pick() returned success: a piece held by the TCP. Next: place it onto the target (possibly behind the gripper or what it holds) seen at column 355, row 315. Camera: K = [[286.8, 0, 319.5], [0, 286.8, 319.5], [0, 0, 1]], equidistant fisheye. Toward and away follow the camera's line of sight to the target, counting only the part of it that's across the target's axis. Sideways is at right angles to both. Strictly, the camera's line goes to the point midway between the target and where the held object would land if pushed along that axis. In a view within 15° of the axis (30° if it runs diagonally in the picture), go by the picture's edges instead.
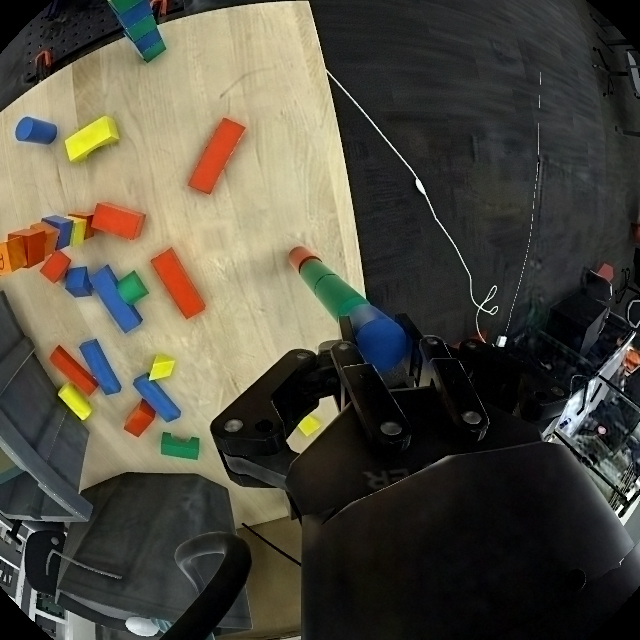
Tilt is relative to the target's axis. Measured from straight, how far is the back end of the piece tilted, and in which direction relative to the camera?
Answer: 23°, toward the camera

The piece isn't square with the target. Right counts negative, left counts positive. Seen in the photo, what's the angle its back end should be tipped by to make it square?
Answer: -2°
